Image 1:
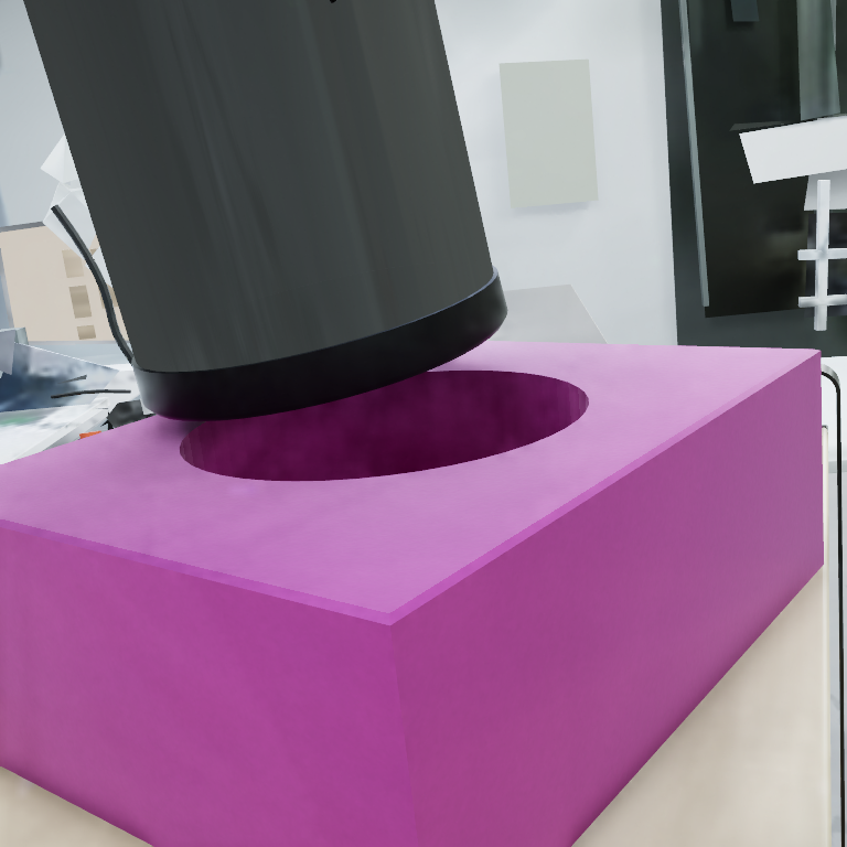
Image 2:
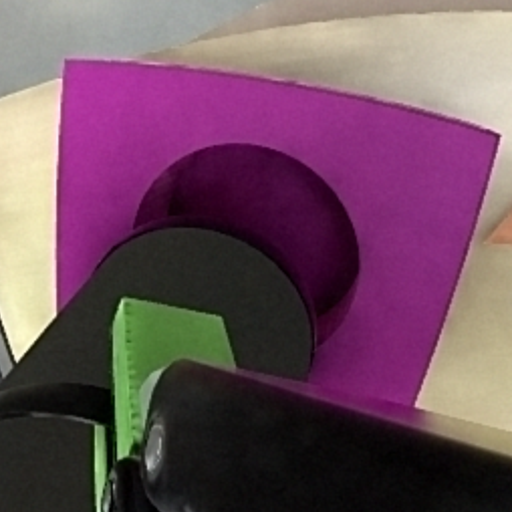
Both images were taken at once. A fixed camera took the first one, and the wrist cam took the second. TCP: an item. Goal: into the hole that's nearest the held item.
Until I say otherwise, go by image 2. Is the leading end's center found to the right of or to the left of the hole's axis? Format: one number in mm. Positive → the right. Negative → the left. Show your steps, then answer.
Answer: Leading end at [199, 325], hole at [239, 262]
Gap along the axis ≈ 10.2 mm
Pushed straight in, it lands at [209, 313]
Its miss has a component of 32.1 px to the left
Scale that way ≈ 2.73 px/mm
Offset = 32.1 / 2.73 = 11.8 mm
Answer: -11.8

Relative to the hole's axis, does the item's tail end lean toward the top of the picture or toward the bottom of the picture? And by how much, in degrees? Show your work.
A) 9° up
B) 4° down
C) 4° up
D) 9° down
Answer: Leading end at [199, 325]
10 mm back along its center line: [193, 339]
If it were straight, that would be at [190, 337]
The difference has a component of 1.9 px toward the bottom of the picture
At about 2.71 px/mm, that's 1.9 / 2.71 = 0.7 mm
Its tail end leans asin(0.7 / 10) = 4° that way, so its leading end points toward the top of the picture
Answer: B

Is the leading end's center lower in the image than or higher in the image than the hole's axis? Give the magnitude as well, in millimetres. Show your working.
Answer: Leading end at [199, 325], hole at [239, 262]
Gap along the axis ≈ 10.2 mm
Pushed straight in, it lands at [209, 313]
Its miss has a component of 53.7 px toward the bottom of the picture
Scale that way ≈ 2.64 px/mm
Offset = 53.7 / 2.64 = 20.3 mm
Answer: 20.3 mm lower
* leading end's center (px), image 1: [327, 354]
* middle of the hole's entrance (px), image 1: [384, 416]
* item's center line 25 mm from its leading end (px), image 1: [297, 242]
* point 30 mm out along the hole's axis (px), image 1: [366, 267]
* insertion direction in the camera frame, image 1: [0.11, 0.96, 0.25]
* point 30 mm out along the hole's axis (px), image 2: [212, 294]
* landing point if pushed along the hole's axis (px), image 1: [333, 399]
